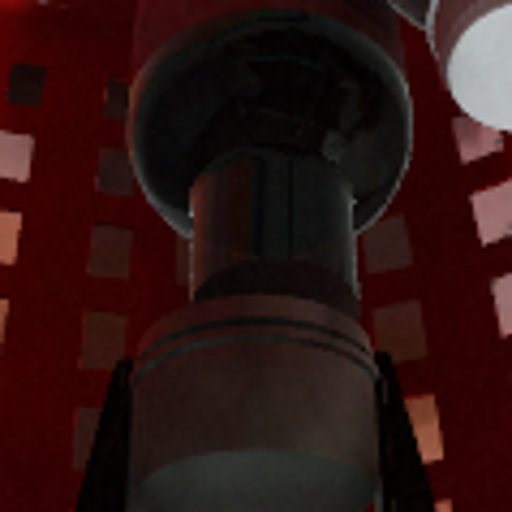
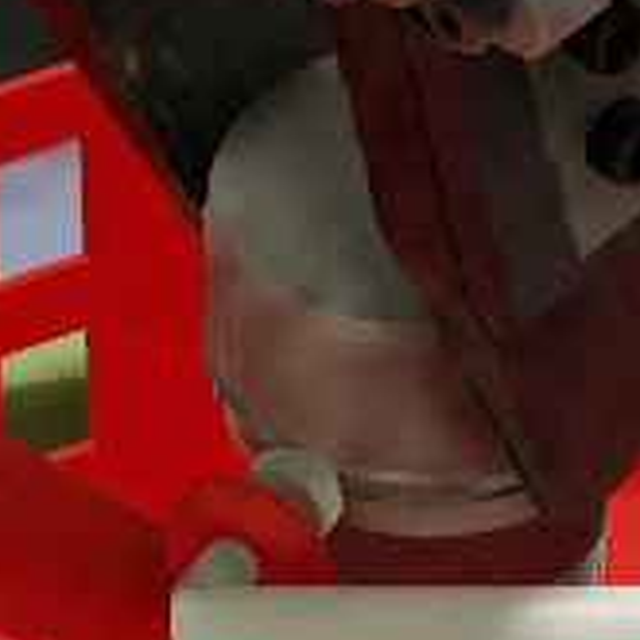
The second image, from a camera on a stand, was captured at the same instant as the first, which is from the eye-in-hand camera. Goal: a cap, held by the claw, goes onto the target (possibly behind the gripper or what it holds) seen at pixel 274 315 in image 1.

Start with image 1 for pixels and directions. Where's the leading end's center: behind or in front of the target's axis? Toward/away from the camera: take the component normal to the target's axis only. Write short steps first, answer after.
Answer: Image 1: leading end at (254, 353), target at (274, 315)
Image 2: leading end at (440, 387), target at (441, 498)
Let g be the gap along the axis, d the offset away from image 1's camera, and s the offset to the right in image 1
s ≈ -2.5 mm
In image 1 it looks 4.5 mm out along the axis: 0.78 g + 0.62 d + 0.01 s = 4.5
In image 2 it looks 7.3 mm out along the axis: 0.78 g - 0.41 d - 0.47 s = 7.3
Solving: g = 7.0 mm, d = -1.6 mm
Final answer: In front

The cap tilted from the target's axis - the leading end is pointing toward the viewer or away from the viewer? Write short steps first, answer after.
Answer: If it were straight, the cap would be seen about 53° from end-on
It's seen about 61° from end-on
Its back end leans 61 - 53 = 8° away from the viewer, so its leading end points toward the viewer
Final answer: Toward

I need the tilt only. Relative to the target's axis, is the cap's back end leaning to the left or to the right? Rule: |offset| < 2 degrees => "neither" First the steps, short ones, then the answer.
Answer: Leading end at (254, 353)
10 mm back along its center line: (255, 428)
If it were straight, that would be at (254, 422)
The difference has a component of 0.9 px to the right
At about 8.49 px/mm, that's 0.9 / 8.49 = 0.1 mm
Its back end leans asin(0.1 / 10) = 1° that way, so its leading end points to the left
Final answer: neither
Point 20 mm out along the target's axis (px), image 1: (276, 451)
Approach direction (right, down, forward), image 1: [0.02, -0.84, 0.55]
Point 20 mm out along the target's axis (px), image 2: (456, 258)
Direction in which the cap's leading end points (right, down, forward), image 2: [0.06, 0.72, 0.69]
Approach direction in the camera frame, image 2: [-0.04, 0.79, 0.62]
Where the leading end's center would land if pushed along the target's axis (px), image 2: (435, 471)
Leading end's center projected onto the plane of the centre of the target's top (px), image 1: (254, 308)
